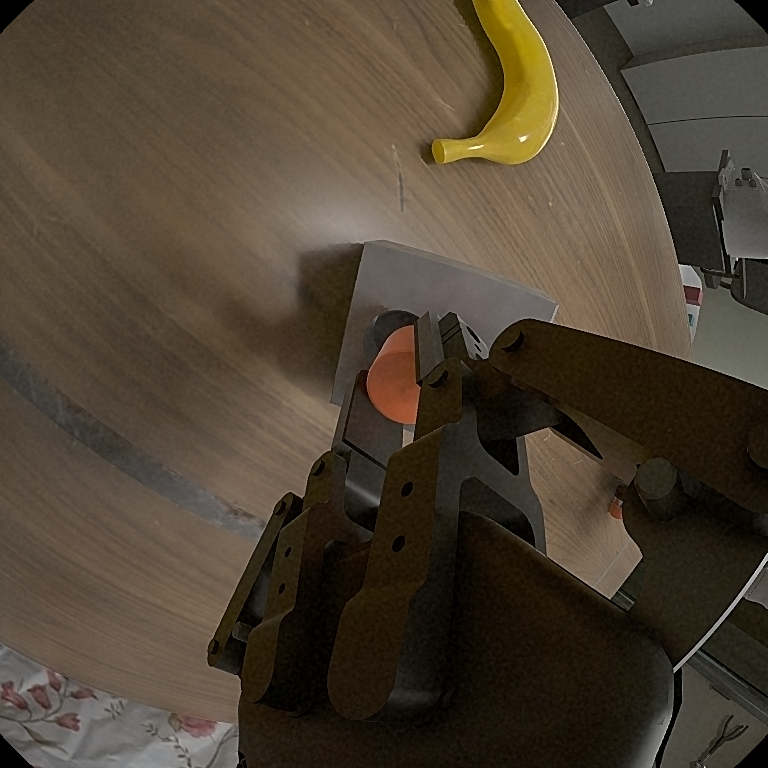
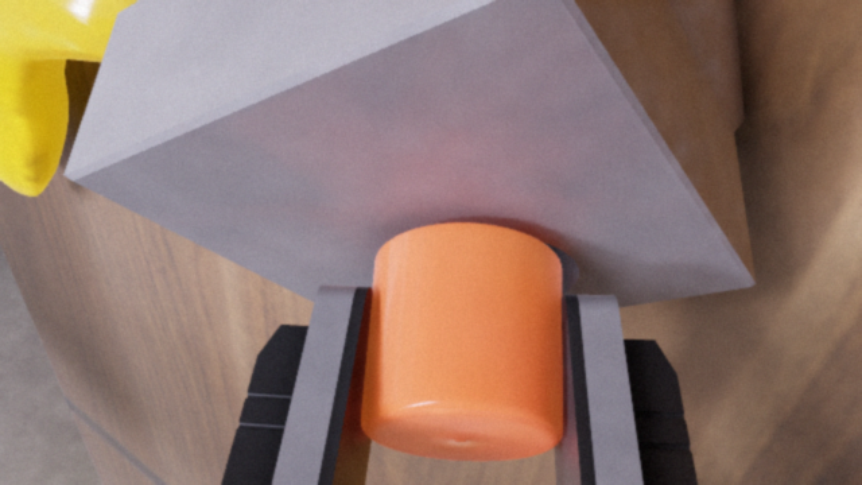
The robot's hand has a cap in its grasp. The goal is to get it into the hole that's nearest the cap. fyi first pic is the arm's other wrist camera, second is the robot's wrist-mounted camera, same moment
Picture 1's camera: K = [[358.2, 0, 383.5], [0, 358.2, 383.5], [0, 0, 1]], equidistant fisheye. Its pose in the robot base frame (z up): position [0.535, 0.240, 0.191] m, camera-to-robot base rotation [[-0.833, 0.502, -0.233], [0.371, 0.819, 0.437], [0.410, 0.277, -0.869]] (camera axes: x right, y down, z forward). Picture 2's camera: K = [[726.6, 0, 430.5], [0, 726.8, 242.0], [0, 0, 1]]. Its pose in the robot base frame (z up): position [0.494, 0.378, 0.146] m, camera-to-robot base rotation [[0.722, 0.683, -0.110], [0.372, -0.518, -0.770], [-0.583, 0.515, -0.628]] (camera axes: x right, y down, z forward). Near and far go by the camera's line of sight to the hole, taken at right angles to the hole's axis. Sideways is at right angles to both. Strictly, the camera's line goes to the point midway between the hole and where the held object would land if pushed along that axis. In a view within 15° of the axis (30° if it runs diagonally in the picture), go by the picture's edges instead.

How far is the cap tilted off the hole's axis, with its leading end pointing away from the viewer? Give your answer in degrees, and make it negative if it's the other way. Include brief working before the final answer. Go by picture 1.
Leading end at (417, 359)
20 mm back along its center line: (408, 383)
If it were straight, that would be at (406, 381)
The difference has a component of 1.1 px away from the viewer
At about 2.78 px/mm, that's 1.1 / 2.78 = 0.4 mm
Its rear end leans asin(0.4 / 20) = 1° that way, so its leading end points toward the viewer
Answer: -1
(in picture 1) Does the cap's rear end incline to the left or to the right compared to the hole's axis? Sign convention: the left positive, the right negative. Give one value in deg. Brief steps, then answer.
Leading end at (417, 359)
20 mm back along its center line: (408, 383)
If it were straight, that would be at (406, 381)
The difference has a component of 2.9 px to the right
At about 3.09 px/mm, that's 2.9 / 3.09 = 0.9 mm
Its rear end leans asin(0.9 / 20) = 3° that way, so its leading end points to the left
Answer: -3
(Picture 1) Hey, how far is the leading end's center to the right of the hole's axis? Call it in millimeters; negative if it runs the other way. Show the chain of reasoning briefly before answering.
Leading end at (417, 359), hole at (398, 346)
Gap along the axis ≈ 2.9 mm
Pushed straight in, it lands at (418, 357)
Its miss has a component of 22.5 px to the right
Scale that way ≈ 2.63 px/mm
Offset = 22.5 / 2.63 = 8.6 mm
Answer: 8.6
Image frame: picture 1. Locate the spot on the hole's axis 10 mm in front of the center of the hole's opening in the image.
(392, 355)
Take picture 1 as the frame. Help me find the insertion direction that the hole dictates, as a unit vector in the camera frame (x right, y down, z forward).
[0.25, -0.40, 0.88]
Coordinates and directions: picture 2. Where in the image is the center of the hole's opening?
(487, 274)
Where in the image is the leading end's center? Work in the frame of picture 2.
(467, 269)
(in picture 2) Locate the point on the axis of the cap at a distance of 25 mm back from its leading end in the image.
(460, 441)
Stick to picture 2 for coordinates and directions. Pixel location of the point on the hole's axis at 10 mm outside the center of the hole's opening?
(485, 334)
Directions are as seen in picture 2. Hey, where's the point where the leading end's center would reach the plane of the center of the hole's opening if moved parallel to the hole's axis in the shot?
(468, 251)
